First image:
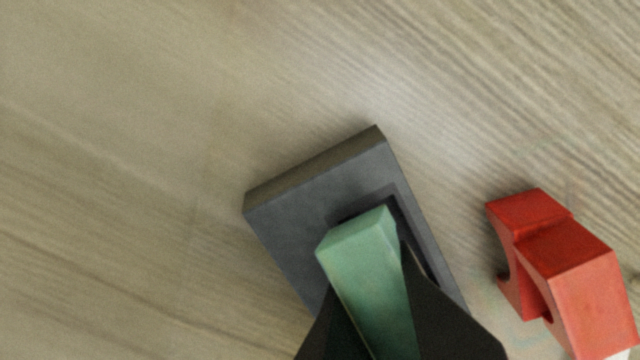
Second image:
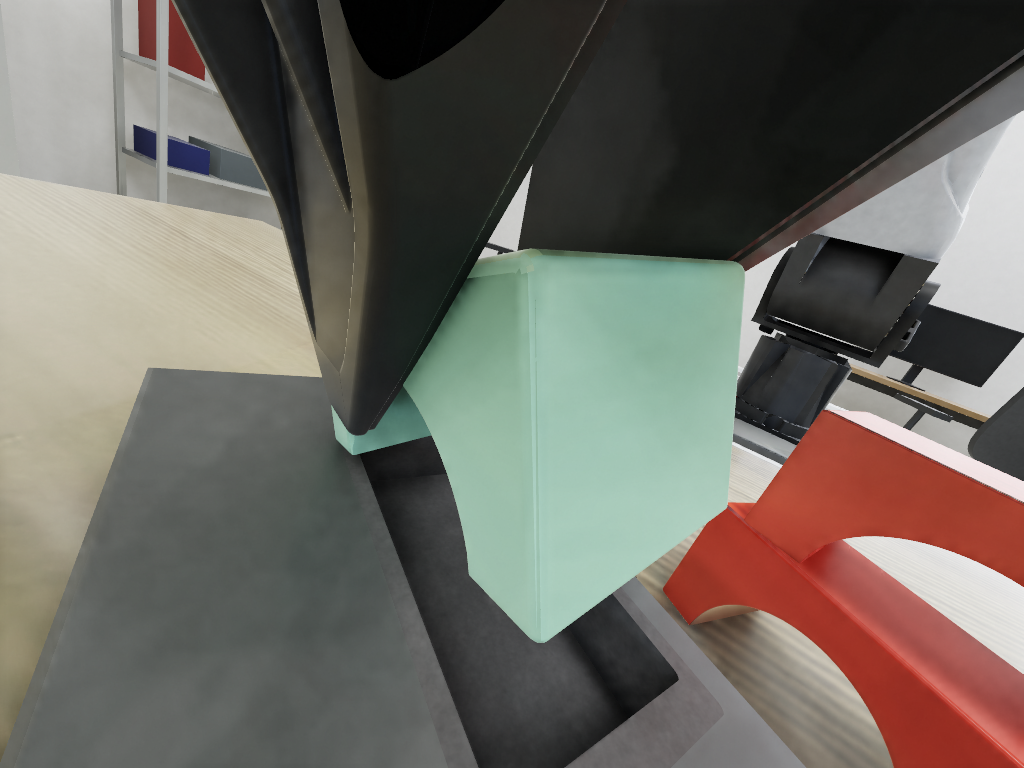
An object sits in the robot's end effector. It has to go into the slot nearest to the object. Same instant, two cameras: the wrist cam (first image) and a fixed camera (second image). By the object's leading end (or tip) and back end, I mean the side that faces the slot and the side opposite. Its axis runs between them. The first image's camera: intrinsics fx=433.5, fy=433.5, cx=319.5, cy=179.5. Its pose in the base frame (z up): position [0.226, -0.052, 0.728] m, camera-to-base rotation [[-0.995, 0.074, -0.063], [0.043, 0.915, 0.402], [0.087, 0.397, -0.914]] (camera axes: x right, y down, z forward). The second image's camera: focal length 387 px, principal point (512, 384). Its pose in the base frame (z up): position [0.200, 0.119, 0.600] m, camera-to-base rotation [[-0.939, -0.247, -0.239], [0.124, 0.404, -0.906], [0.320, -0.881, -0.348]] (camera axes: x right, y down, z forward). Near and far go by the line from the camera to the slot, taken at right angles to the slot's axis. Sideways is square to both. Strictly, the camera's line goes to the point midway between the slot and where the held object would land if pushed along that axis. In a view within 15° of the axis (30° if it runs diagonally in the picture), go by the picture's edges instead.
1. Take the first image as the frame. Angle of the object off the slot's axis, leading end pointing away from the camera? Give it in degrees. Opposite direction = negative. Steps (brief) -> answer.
Leading end at (387, 274)
20 mm back along its center line: (382, 293)
If it were straight, that would be at (398, 302)
The difference has a component of 11.6 px towards the camera
At about 1.9 px/mm, that's 11.6 / 1.9 = 6.1 mm
Its back end leans asin(6.1 / 20) = 18° that way, so its leading end points away from the camera
Final answer: +18
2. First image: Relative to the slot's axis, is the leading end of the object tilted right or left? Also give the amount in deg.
14 deg right
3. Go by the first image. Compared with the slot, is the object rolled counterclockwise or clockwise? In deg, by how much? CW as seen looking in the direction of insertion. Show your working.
Across its leading end, its midline runs from (359, 285) to (417, 261)
Matched to the slot, that would run from (358, 284) to (418, 263)
So it's rolled about 3° counterclockwise
Final answer: 3 deg counterclockwise
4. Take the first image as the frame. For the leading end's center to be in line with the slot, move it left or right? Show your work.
Leading end at (387, 274), slot at (389, 257)
Gap along the axis ≈ 12.8 mm
Pushed straight in, it lands at (381, 258)
Its miss has a component of 7.9 px left
Scale that way ≈ 2.06 px/mm
Offset = 7.9 / 2.06 = 3.8 mm
Final answer: Right
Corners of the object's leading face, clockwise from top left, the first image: (328, 229), (385, 202), (448, 319), (390, 340)
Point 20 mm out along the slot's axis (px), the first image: (400, 282)
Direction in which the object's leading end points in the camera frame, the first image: [0.25, -0.20, 0.95]
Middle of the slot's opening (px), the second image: (484, 531)
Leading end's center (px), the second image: (483, 467)
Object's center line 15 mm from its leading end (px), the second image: (478, 373)
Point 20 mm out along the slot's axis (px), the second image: (522, 433)
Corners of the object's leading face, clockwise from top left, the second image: (334, 440), (466, 410), (729, 511), (540, 655)
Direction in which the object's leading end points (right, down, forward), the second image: [0.04, 0.98, 0.21]
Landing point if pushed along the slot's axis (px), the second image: (461, 528)
